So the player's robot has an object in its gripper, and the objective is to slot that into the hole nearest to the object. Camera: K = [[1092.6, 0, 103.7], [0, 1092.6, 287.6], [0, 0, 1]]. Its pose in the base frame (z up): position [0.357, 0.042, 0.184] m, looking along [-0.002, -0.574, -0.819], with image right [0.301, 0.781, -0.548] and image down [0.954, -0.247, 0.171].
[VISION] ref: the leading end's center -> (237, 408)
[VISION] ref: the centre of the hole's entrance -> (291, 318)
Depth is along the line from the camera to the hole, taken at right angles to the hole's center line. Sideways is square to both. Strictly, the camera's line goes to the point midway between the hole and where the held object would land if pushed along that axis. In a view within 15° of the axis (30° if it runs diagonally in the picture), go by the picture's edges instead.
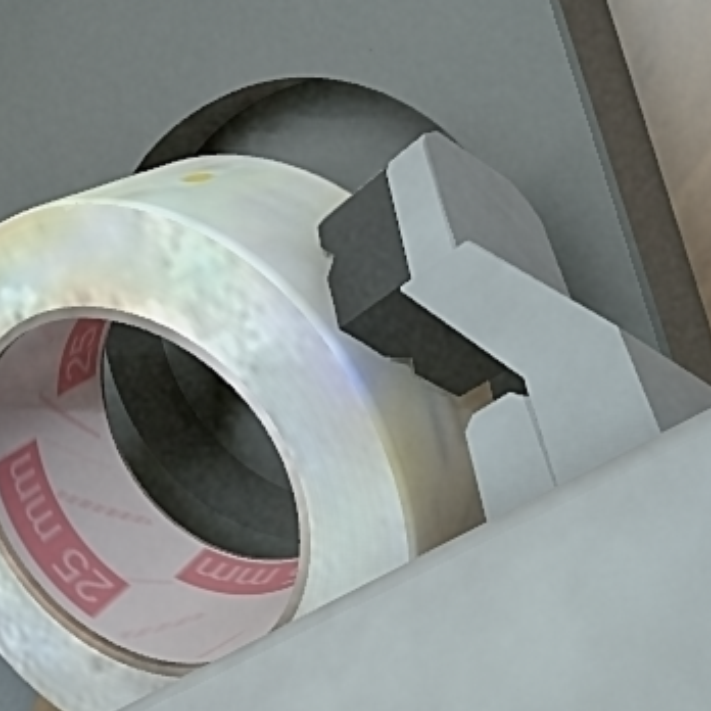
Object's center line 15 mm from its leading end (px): (178, 451)
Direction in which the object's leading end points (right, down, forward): [0.57, -0.26, 0.78]
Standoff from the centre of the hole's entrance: 21.6 mm
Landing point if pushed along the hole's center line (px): (303, 369)
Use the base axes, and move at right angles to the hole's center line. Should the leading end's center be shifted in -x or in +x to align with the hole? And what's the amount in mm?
7.7 mm -x
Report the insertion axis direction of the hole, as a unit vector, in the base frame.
[0.00, 0.00, -1.00]
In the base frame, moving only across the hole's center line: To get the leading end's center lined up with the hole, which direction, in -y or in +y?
+y
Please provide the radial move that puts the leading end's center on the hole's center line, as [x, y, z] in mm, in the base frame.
[-7.7, 0.6, 0.0]
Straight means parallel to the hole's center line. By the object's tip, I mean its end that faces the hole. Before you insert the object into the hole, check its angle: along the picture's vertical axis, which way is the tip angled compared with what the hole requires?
Up
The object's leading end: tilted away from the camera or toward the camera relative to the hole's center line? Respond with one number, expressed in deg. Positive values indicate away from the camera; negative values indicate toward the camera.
-4
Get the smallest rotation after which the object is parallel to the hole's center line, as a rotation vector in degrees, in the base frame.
[-3, -5, 0]
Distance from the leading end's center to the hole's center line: 7.7 mm
